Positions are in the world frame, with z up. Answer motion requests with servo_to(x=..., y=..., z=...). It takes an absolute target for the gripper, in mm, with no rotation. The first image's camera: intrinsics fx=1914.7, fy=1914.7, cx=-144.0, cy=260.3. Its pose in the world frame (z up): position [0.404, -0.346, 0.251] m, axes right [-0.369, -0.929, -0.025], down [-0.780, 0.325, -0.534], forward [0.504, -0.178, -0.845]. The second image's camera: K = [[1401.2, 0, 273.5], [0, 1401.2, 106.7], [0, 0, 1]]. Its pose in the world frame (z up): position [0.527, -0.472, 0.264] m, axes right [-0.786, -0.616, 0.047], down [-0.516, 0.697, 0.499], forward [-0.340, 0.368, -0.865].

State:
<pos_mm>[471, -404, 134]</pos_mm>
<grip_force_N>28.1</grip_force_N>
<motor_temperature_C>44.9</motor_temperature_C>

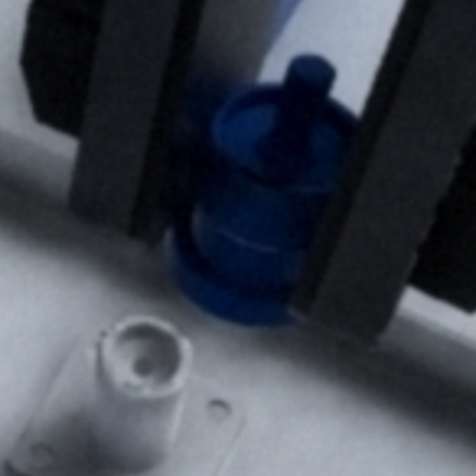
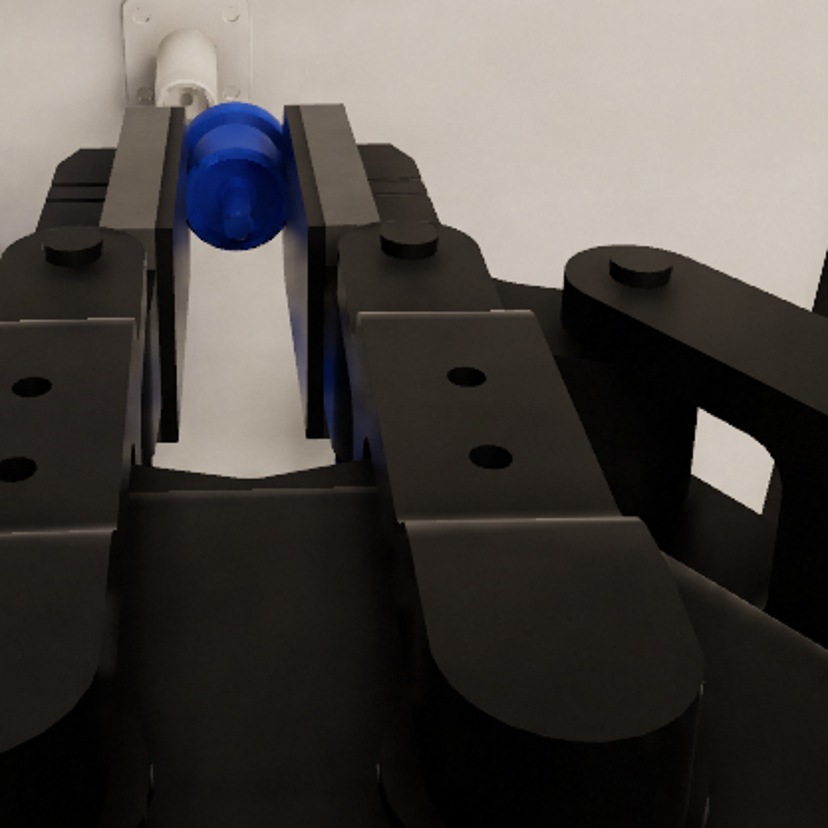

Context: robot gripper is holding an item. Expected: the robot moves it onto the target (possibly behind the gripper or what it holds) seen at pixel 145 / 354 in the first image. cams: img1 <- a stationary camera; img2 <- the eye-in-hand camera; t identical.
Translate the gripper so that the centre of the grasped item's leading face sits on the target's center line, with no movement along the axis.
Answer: servo_to(x=474, y=-398, z=134)
